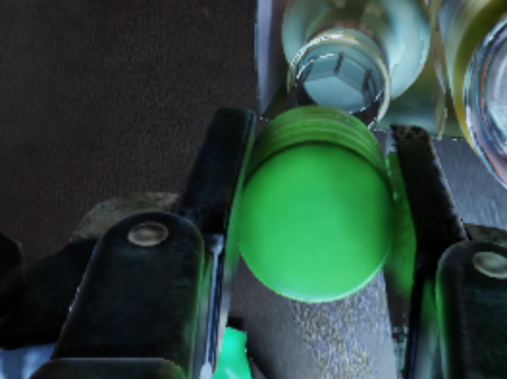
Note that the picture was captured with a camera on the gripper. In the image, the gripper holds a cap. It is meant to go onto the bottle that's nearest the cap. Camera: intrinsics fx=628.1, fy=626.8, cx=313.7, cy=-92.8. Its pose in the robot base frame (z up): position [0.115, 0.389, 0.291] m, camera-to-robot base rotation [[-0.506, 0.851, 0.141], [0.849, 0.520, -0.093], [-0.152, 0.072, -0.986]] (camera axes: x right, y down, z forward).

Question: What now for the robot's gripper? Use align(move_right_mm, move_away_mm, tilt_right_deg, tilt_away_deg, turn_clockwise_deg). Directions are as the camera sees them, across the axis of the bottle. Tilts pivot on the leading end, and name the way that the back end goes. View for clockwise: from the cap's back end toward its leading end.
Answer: align(-0.9, -2.1, -7, 7, 0)
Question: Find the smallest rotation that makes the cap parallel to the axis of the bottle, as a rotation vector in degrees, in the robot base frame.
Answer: [5, 8, 0]
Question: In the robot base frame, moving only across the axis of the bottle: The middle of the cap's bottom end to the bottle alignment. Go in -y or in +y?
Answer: -y
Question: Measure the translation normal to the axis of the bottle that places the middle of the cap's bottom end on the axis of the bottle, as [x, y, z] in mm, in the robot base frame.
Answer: [-1.8, -1.4, 0.0]
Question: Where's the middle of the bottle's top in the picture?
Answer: (329, 116)
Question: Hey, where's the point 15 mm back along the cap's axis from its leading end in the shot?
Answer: (315, 214)
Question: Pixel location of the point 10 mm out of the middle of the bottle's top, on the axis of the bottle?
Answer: (322, 136)
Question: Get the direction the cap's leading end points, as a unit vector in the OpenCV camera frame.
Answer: [0.00, 0.00, 1.00]
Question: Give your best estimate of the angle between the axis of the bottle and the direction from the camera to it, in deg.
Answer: 24 degrees
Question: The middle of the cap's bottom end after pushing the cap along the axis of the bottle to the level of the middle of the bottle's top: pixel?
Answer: (330, 126)
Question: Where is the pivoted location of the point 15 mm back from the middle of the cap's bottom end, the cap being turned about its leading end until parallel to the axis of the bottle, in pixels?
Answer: (301, 220)
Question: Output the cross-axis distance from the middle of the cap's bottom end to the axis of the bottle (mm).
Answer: 2.3 mm
